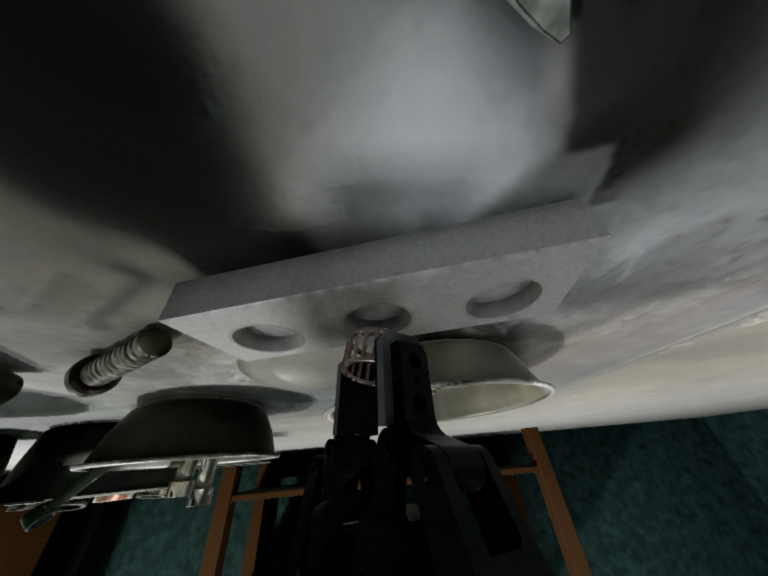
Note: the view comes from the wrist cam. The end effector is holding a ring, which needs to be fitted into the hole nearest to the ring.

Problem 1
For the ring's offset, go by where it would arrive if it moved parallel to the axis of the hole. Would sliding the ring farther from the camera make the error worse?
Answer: Yes

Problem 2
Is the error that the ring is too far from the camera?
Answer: Yes

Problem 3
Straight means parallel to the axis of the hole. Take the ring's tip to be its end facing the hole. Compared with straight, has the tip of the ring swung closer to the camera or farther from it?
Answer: farther

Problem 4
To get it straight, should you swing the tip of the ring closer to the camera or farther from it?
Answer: closer

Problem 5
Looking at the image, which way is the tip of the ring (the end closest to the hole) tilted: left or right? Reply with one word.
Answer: right

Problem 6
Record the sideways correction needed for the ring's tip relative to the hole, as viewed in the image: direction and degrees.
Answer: Left, 11°

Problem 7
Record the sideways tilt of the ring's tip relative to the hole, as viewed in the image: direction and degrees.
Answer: Right, 11°
